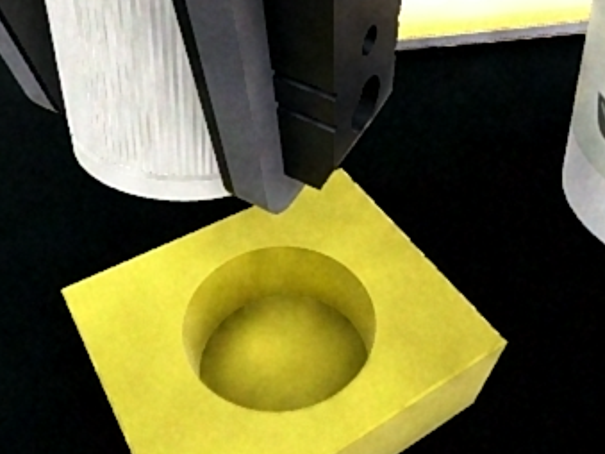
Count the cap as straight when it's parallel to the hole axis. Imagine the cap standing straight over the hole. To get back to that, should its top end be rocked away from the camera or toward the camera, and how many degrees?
Toward the camera, 9 degrees.
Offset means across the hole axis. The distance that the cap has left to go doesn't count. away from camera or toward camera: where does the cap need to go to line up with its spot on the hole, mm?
toward camera, 19 mm
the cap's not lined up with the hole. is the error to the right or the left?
to the left
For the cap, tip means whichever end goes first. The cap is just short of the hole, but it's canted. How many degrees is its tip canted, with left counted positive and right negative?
+10°
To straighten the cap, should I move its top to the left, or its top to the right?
Top to the left
